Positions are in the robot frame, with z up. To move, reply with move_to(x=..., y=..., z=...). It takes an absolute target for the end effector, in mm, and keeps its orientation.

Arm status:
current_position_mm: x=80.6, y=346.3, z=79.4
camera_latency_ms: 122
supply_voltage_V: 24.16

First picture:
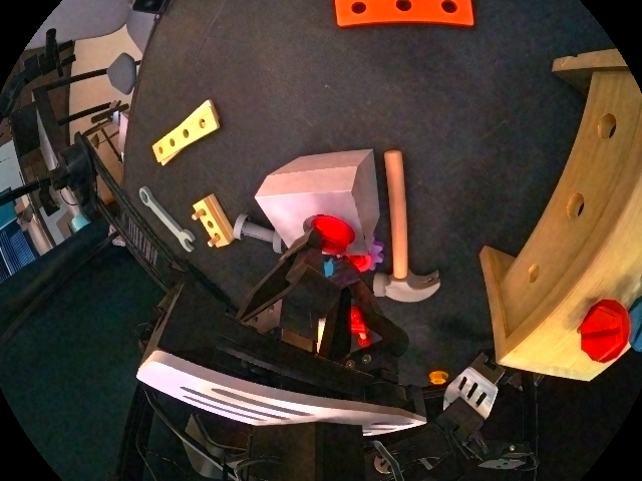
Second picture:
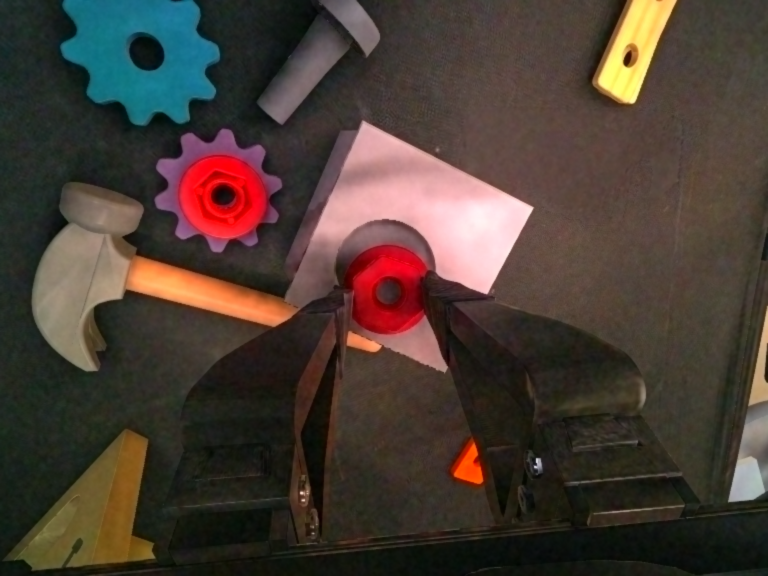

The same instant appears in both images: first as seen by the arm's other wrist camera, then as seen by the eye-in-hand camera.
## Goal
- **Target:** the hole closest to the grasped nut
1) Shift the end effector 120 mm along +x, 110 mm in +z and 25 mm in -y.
move_to(x=200.6, y=321.3, z=189.4)
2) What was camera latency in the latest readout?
122 ms
